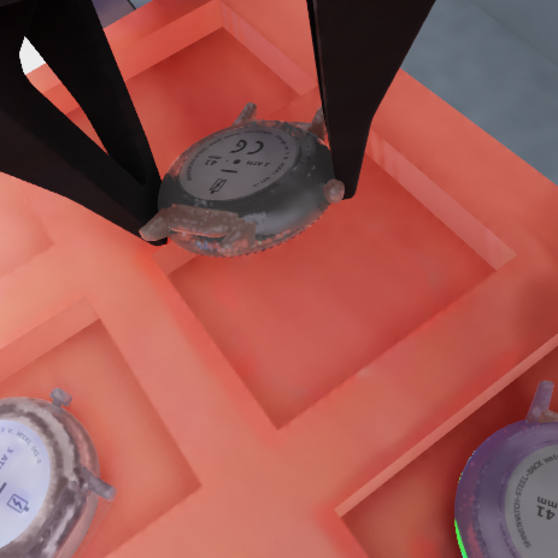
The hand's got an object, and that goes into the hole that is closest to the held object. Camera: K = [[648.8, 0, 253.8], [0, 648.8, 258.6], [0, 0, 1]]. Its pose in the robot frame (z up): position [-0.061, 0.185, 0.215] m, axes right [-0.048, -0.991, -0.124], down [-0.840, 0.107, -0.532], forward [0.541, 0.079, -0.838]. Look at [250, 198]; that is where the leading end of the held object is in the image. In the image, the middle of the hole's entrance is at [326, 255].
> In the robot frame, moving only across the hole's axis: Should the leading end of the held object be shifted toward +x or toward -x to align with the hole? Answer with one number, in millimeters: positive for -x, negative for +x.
11.4
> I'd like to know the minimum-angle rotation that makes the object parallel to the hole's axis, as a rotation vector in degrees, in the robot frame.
[7, -15, 0]
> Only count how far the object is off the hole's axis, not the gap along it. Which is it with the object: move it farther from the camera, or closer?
Move it closer to the camera, 12.0 mm.
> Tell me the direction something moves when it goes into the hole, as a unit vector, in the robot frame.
[0.00, 0.00, -1.00]
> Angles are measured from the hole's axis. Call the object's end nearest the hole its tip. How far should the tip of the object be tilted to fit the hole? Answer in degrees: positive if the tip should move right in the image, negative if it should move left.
-7°
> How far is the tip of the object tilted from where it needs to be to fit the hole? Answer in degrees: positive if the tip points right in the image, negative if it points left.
+7°
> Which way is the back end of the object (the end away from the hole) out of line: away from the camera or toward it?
Away from the camera
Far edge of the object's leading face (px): [248, 149]
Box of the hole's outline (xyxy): [147, 121, 519, 432]
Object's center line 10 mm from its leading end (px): [238, 164]
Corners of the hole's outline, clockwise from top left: [147, 255], [362, 121], [519, 255], [277, 432]
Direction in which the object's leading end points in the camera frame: [0.26, 0.71, 0.66]
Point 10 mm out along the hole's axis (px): [324, 231]
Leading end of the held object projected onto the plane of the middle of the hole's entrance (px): [255, 223]
